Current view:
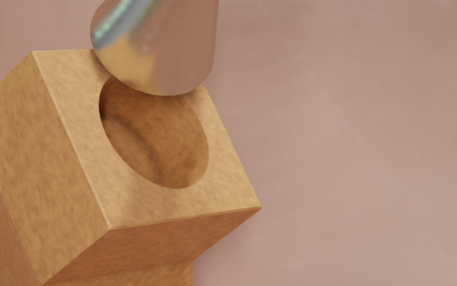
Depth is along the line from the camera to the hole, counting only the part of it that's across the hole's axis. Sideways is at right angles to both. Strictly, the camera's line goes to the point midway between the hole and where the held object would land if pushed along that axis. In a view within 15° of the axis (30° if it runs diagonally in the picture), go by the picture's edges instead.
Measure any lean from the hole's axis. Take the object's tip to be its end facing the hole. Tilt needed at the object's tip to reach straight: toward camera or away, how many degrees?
Toward, 13°
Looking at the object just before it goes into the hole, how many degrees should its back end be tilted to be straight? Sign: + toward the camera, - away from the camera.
-13°
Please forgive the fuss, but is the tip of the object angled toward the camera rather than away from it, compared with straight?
No
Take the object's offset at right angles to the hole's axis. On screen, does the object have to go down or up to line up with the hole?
Down
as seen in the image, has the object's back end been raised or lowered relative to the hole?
it's been raised.
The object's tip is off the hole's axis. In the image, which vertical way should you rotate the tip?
Up
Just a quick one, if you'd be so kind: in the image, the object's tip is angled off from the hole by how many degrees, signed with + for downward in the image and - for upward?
+14°
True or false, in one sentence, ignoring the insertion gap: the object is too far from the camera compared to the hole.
True, it is too far from the camera.
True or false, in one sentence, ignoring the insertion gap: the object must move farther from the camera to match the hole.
False, it must not move farther from the camera.
